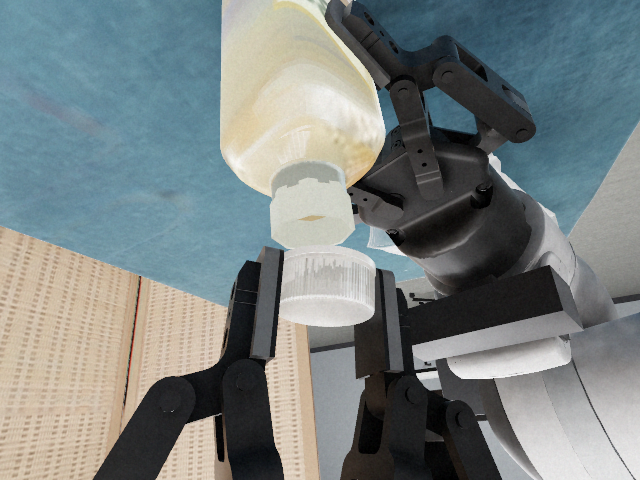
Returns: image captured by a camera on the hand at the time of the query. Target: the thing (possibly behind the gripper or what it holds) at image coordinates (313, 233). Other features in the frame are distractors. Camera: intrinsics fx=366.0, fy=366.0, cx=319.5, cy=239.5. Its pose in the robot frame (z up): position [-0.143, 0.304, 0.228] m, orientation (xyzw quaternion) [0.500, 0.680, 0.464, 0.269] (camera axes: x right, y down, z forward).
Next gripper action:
Swing the gripped cap's tail end 8 degrees right and 3 degrees away from the camera, pivoting on its leading end. Shift the gripped cap 0.33 cm left and 0.49 cm towards the camera. Then push it straight on.

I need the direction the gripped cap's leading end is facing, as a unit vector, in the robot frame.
[-0.01, 0.15, -0.99]

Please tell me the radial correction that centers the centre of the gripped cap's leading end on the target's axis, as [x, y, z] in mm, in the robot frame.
[-3.2, -5.0, 0.0]

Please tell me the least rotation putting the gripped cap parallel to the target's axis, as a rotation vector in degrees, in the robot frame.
[-9, -1, 0]

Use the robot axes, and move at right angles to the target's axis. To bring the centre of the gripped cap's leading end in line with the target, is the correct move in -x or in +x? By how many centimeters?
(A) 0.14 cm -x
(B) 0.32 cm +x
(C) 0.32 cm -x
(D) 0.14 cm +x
C
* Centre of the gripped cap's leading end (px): [325, 267]
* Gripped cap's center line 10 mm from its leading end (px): [324, 292]
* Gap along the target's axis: 1.18 cm
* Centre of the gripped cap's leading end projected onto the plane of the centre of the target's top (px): [322, 238]
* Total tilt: 9 degrees
